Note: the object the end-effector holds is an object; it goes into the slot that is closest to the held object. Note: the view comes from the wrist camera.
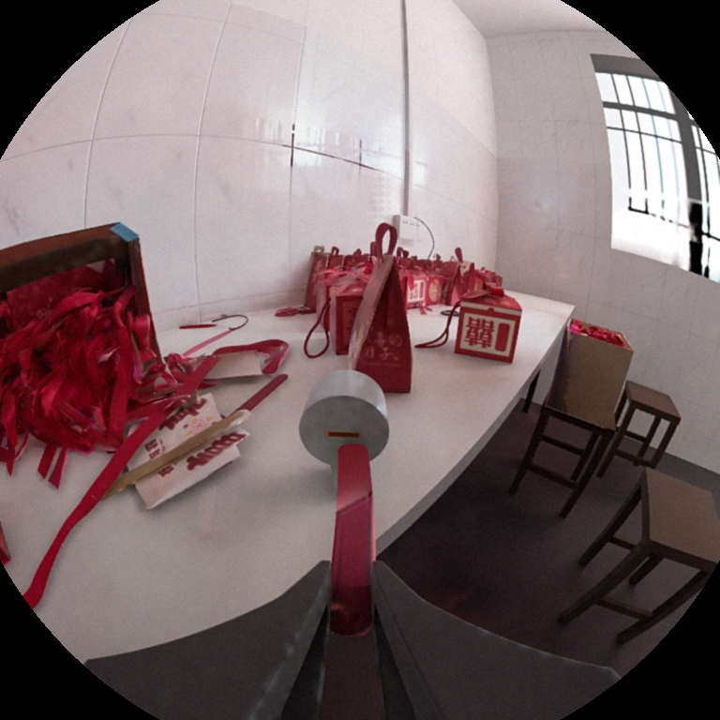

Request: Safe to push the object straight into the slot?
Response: Not yet. Move the object 5.6 mm to the left and 0.6 mm away from the viewer. Then push it straight in.
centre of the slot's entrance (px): (343, 434)
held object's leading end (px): (353, 444)
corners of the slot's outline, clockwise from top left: (328, 431), (359, 432), (359, 437), (328, 436)
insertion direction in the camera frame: [0.00, -0.37, 0.93]
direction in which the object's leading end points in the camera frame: [0.00, -0.37, 0.93]
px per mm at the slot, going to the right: 1.8
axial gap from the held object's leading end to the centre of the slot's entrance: 8.9 mm
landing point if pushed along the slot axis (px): (353, 434)
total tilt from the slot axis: 0.6 deg
